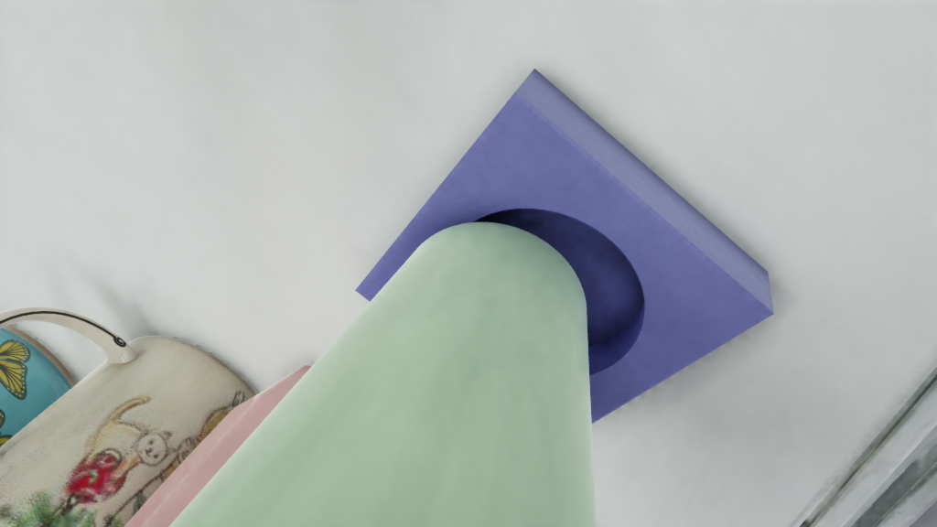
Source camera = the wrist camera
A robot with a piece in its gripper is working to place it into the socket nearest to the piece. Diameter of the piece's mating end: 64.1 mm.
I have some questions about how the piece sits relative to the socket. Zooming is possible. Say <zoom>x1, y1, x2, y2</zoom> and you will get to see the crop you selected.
<zoom>230, 37, 720, 527</zoom>
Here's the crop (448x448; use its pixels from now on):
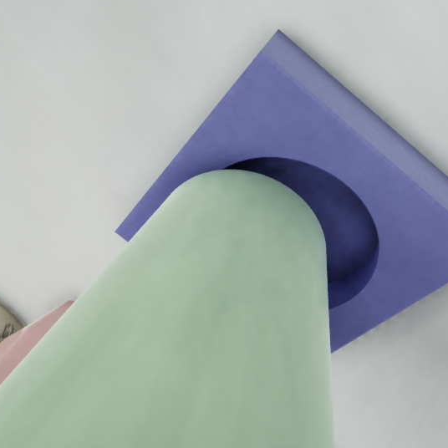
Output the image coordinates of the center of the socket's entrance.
(280, 241)
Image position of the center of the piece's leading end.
(241, 240)
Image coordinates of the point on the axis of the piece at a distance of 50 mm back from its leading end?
(204, 341)
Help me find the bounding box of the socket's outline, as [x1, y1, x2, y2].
[192, 157, 379, 312]
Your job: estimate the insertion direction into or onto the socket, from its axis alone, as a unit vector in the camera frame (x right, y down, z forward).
[0.31, -0.53, 0.79]
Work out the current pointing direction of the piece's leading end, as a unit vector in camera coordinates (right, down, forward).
[0.25, -0.53, 0.81]
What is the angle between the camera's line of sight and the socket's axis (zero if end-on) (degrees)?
38.4°
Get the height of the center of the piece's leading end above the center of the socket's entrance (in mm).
3.1 mm
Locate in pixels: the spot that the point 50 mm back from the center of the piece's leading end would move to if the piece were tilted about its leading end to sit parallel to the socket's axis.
(193, 340)
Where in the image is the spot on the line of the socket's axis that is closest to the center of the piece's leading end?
(278, 246)
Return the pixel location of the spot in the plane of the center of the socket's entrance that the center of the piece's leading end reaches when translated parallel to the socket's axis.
(243, 236)
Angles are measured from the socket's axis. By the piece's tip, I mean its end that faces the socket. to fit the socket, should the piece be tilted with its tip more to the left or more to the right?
right
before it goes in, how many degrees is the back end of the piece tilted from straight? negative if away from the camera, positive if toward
+1.8°
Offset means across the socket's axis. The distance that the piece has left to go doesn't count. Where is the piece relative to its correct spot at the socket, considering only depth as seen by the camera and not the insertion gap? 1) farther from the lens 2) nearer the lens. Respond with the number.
1
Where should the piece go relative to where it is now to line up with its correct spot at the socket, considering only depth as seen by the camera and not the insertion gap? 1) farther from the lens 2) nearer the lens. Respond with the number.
2
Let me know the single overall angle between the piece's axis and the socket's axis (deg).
3.8°
